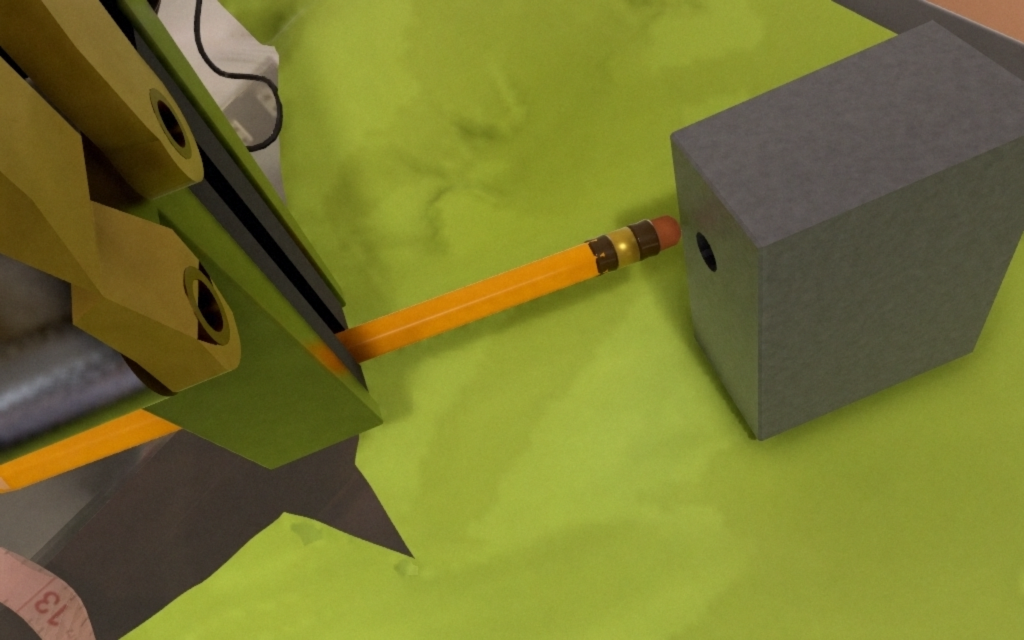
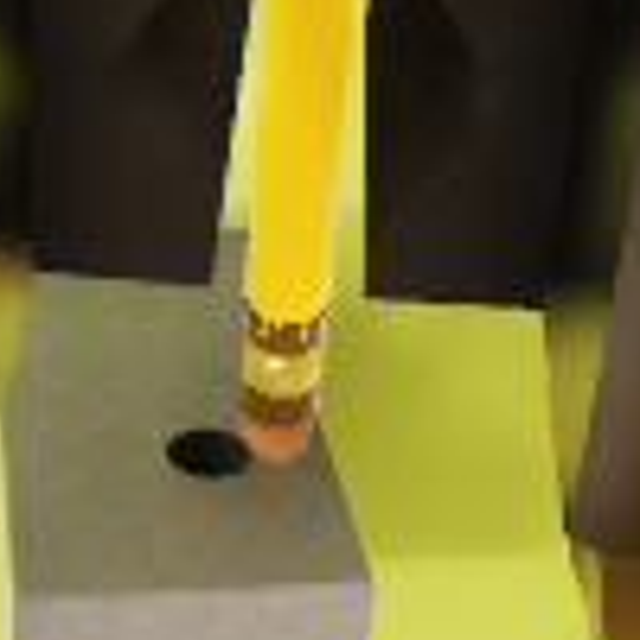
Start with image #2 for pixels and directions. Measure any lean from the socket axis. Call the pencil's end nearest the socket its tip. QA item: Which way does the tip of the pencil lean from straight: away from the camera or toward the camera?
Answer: The tip leans 7.5° away from the camera.

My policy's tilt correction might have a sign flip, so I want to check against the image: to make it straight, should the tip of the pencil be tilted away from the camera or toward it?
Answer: The tip should be tilted toward the camera.

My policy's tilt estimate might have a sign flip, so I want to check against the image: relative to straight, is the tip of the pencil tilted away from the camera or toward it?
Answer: The tip is tilted away from the camera.

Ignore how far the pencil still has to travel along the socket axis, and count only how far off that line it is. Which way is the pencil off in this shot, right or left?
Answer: It's off to the right.

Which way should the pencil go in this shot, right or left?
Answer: It should go left.

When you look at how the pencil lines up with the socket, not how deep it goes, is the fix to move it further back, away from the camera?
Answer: Yes

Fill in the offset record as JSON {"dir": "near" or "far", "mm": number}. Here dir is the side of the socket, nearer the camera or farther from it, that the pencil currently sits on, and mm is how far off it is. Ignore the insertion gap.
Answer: {"dir": "near", "mm": 2.1}

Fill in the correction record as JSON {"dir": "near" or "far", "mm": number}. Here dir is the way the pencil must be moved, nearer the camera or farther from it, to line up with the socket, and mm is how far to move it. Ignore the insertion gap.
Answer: {"dir": "far", "mm": 2.1}
